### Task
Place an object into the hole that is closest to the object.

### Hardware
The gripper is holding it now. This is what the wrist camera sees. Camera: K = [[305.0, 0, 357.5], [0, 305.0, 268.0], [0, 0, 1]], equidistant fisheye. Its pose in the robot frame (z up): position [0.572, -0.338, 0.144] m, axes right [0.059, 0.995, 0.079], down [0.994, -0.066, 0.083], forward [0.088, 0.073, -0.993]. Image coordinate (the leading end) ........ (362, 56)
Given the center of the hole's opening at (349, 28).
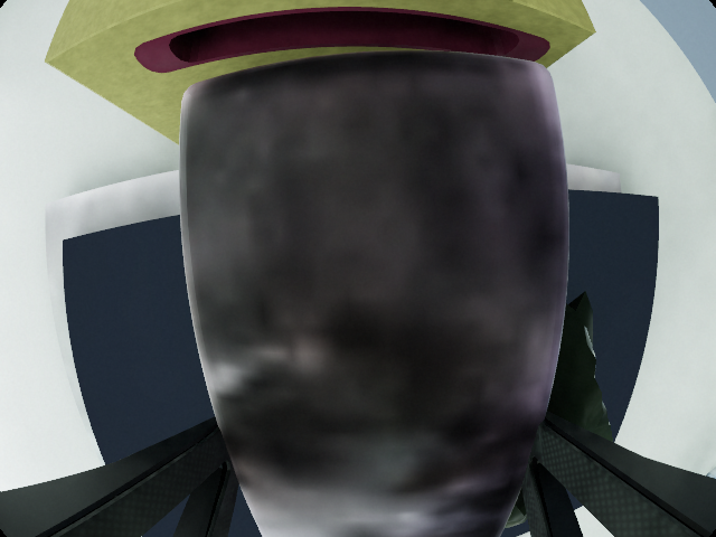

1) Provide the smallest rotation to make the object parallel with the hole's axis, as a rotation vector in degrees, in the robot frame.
[0, -4, 0]

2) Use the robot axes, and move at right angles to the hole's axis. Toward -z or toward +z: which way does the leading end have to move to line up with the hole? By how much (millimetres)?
2 mm -z

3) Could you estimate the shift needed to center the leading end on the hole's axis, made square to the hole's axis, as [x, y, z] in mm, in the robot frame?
[0.0, -1.8, -2.0]

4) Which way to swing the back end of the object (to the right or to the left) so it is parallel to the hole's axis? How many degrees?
1° right

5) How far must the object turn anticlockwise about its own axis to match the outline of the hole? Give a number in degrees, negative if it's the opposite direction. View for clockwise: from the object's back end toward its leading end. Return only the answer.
-9

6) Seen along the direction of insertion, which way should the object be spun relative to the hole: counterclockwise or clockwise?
It should be spun clockwise.

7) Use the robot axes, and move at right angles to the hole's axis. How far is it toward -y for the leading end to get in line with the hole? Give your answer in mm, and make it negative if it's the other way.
2

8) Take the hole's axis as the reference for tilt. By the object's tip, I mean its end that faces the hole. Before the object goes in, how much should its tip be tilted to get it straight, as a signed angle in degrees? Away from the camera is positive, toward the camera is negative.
+4°

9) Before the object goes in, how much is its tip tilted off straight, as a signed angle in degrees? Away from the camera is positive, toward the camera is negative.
-4°

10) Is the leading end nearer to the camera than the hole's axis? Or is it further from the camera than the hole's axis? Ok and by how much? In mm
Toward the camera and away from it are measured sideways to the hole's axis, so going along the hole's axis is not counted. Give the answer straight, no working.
2 mm nearer
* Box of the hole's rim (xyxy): [162, 36, 526, 65]
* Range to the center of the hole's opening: 7.0 cm
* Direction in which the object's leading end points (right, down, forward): [-0.05, -0.99, -0.15]
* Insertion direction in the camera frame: [-0.06, -0.99, -0.09]
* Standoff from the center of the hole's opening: 9 mm
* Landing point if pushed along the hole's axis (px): (359, 22)
